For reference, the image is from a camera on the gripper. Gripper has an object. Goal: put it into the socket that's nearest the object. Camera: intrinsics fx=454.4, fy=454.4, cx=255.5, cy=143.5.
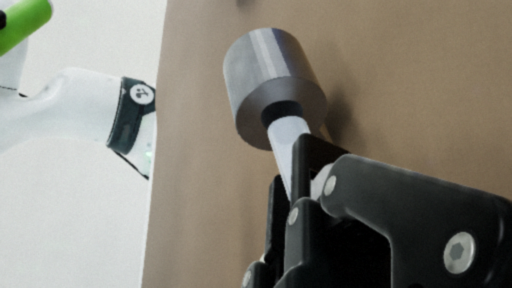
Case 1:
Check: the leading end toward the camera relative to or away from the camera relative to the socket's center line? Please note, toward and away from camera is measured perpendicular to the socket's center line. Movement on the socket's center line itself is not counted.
Toward
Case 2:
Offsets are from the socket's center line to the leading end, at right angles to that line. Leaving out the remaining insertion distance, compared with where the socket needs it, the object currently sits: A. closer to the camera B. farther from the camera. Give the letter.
A
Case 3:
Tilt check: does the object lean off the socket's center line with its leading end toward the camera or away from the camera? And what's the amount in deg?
Away, 1°
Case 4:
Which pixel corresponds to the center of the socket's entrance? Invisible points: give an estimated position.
(282, 116)
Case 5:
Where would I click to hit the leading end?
(287, 131)
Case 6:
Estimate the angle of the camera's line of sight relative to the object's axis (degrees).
42°
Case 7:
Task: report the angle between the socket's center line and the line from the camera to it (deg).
41°
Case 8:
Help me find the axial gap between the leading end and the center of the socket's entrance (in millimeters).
13 mm
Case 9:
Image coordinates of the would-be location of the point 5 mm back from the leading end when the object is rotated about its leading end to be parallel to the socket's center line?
(290, 139)
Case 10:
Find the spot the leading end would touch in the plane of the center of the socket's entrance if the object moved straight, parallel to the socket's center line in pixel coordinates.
(280, 111)
